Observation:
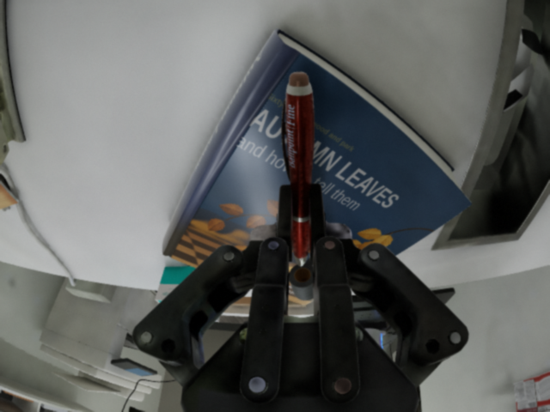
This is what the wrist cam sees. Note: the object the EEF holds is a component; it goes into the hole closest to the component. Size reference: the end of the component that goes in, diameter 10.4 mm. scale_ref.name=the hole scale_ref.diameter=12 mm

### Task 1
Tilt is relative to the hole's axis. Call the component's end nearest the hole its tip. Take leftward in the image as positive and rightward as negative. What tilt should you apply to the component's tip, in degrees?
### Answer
-8°
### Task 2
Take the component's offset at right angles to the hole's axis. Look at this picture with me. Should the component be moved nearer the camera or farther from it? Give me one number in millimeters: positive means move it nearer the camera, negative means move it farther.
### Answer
+2.6 mm
